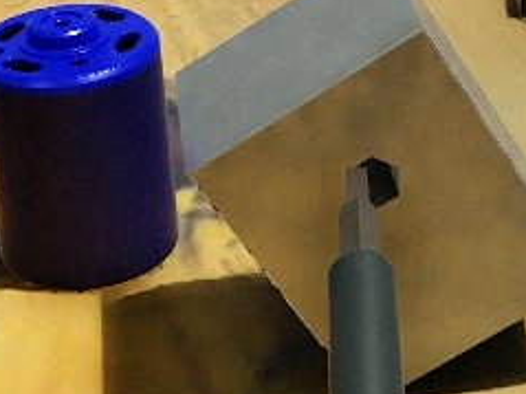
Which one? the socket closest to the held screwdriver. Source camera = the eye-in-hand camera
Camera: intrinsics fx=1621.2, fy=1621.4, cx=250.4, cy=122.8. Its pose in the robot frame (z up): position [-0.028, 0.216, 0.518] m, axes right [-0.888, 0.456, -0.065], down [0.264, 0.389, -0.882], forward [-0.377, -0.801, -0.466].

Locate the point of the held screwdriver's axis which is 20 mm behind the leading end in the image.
[361, 287]
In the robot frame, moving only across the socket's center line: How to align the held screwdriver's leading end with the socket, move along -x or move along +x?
-x
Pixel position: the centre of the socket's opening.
[372, 183]
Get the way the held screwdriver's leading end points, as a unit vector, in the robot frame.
[-0.48, -0.86, 0.16]
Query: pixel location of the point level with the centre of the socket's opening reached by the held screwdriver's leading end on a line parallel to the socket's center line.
[353, 160]
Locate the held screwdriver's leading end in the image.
[356, 169]
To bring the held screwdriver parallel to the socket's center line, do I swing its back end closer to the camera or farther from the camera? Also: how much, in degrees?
7 deg closer
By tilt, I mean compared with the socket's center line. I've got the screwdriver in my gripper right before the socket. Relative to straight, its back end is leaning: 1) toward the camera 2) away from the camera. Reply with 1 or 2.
2
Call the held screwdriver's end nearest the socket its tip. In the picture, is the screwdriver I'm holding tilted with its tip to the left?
No
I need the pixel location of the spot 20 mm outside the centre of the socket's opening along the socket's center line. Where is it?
[402, 276]
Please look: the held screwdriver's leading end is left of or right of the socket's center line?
left
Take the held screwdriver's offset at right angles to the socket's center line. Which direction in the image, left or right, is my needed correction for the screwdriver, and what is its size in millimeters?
Right, 1.4 mm
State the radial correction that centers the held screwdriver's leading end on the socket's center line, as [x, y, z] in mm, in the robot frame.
[-2.0, 0.8, -3.4]
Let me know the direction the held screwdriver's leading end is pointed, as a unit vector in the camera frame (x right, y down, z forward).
[0.02, -0.60, 0.80]
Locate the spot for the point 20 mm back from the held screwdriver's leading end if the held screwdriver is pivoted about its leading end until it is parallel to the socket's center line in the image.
[384, 262]
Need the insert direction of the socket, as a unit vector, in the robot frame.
[-0.38, -0.93, 0.00]
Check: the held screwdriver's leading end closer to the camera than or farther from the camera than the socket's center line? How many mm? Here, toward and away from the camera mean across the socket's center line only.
3.8 mm closer
